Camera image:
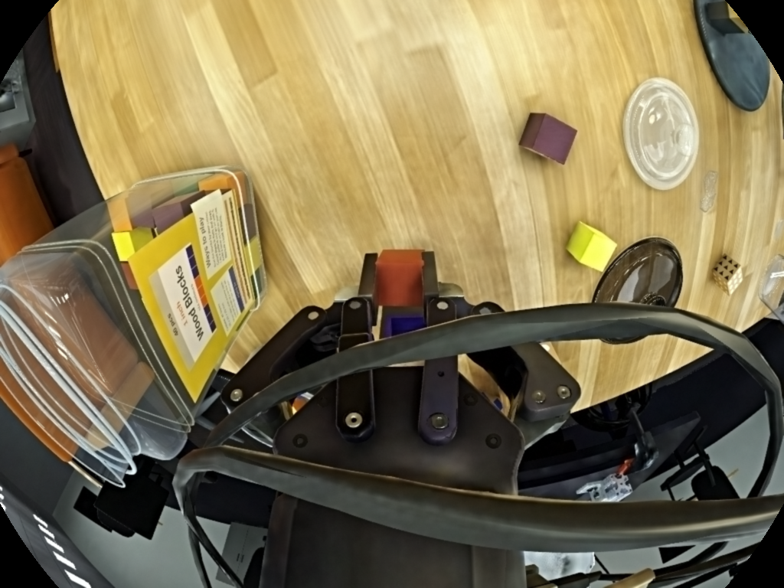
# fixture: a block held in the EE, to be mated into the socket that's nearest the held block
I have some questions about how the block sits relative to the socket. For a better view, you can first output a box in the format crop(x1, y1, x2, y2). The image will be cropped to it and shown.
crop(330, 220, 490, 380)
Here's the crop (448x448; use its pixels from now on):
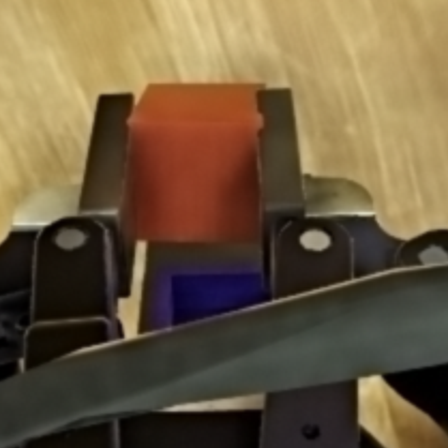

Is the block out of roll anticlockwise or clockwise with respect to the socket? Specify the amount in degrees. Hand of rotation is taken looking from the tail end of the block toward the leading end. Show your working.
Across its leading end, its midline runs from (144, 214) to (265, 216)
Matched to the socket, that would run from (143, 217) to (265, 214)
So it's rolled about 5° clockwise
Final answer: clockwise, 5°

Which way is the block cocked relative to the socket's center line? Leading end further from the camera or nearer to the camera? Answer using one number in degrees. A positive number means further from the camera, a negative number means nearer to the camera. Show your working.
If it were straight, the block would be seen about 57° from end-on
It's seen about 65° from end-on
Its tail end leans 65 - 57 = 8° further from the camera, so its leading end points nearer to the camera
Final answer: -8

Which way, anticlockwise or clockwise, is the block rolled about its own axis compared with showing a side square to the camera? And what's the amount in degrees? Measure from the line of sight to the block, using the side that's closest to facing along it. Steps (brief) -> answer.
Across its leading end, its midline runs from (144, 214) to (265, 216)
Square to the camera, that would run from (143, 217) to (265, 213)
So it's rolled about 6° clockwise
Final answer: clockwise, 6°

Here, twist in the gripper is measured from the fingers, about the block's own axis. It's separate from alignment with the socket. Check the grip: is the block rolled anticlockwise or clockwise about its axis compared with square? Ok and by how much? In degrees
clockwise, 5°

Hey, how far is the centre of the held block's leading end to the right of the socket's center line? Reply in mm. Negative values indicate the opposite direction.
-5.9

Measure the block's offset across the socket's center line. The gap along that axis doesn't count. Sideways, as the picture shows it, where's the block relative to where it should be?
Too far left

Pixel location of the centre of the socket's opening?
(234, 313)

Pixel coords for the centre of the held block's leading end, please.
(204, 215)

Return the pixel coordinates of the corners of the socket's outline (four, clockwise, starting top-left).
(170, 275), (295, 271), (306, 356), (165, 360)

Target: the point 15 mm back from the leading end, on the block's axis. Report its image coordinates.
(202, 148)

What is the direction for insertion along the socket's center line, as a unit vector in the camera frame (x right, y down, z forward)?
[0.06, 0.84, 0.54]

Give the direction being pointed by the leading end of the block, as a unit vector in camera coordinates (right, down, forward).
[0.04, 0.91, 0.41]

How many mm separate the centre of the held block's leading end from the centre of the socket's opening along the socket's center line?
26.1 mm

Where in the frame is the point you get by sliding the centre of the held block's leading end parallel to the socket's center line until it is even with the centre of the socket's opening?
(208, 312)

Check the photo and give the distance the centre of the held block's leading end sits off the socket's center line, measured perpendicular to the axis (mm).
5.9 mm
